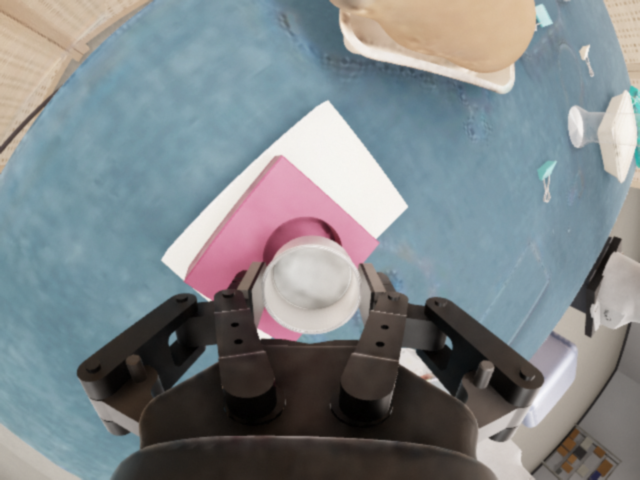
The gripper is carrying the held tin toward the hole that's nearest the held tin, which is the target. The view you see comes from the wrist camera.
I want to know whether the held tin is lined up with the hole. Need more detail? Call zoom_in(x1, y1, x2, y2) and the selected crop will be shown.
zoom_in(210, 150, 400, 340)
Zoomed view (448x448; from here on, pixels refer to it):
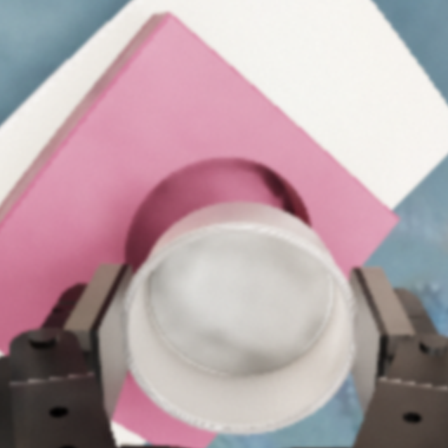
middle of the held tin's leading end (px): (240, 294)
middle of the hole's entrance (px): (221, 253)
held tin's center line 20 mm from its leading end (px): (239, 334)
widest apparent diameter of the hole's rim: 193 px
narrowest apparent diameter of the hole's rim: 177 px
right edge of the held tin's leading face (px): (338, 294)
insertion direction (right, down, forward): [-0.29, -0.26, 0.92]
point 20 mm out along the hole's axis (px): (242, 280)
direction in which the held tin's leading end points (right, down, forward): [-0.02, -0.32, 0.95]
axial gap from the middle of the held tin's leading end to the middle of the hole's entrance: 15.0 mm
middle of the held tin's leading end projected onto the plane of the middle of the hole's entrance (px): (224, 272)

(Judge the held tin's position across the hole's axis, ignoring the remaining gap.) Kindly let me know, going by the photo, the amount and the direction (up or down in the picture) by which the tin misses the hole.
Down, 5.4 mm

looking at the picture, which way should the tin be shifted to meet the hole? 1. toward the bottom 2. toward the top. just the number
2

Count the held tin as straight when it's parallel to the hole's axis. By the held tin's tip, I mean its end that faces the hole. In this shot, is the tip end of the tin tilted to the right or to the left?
It's tilted to the right.

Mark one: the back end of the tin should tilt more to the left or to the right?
right
